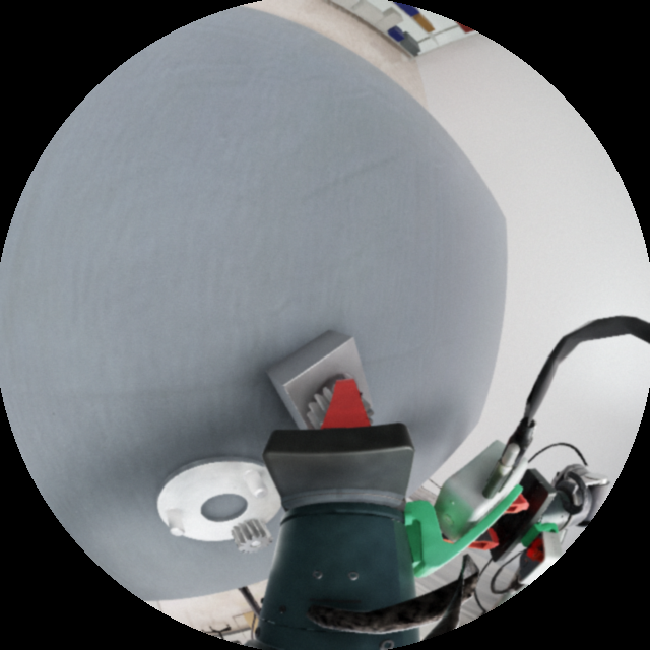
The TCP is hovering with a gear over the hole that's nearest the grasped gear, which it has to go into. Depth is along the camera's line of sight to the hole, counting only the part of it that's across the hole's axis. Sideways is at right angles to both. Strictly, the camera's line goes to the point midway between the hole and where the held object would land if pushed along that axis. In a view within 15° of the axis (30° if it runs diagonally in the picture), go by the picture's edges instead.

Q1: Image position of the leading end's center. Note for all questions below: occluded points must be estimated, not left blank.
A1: [333, 407]
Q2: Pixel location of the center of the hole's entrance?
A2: [336, 399]
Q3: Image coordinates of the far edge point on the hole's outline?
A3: [350, 409]
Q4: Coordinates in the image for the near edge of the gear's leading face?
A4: [314, 394]
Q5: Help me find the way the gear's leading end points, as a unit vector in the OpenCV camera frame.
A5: [-0.36, -0.22, 0.91]
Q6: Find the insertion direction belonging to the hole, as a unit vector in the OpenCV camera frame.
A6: [-0.58, -0.16, 0.80]
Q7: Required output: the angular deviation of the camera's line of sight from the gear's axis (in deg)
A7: 41
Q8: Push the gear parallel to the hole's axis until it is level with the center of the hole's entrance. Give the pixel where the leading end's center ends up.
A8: [325, 402]
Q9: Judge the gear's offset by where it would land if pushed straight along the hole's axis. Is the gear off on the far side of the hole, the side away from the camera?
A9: No
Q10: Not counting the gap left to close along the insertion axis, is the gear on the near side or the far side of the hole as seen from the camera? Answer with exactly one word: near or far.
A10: near
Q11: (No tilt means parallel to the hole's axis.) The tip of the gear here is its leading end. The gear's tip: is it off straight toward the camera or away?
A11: Away, by 9°.
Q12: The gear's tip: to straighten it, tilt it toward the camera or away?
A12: Toward, by 9°.
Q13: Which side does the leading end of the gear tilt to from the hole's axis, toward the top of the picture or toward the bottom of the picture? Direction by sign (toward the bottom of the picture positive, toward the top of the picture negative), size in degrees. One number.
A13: -11
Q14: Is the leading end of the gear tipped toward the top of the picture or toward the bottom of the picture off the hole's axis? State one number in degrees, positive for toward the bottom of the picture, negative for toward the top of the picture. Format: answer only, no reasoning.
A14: -11
